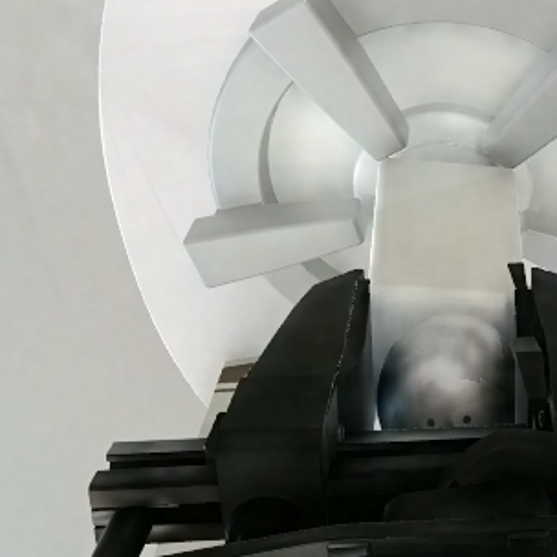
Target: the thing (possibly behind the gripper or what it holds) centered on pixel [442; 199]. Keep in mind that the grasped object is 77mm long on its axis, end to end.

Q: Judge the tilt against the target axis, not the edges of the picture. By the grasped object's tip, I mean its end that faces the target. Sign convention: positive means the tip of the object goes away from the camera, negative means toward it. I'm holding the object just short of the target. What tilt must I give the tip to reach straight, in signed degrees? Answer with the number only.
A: -13
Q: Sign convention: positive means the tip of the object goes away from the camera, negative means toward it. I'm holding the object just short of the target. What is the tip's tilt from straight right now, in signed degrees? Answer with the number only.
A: 13
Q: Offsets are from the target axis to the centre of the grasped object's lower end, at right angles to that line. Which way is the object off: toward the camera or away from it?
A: Toward the camera, 3.2 mm.
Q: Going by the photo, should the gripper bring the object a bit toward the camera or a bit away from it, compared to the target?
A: A bit away from the camera, 3.2 mm.
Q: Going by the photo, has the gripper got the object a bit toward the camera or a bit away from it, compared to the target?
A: A bit toward the camera, 3.2 mm.
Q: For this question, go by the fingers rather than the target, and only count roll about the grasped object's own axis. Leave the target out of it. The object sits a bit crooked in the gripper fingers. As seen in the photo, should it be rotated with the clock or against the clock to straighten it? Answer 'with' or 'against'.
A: against
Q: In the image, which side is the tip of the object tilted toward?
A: Left
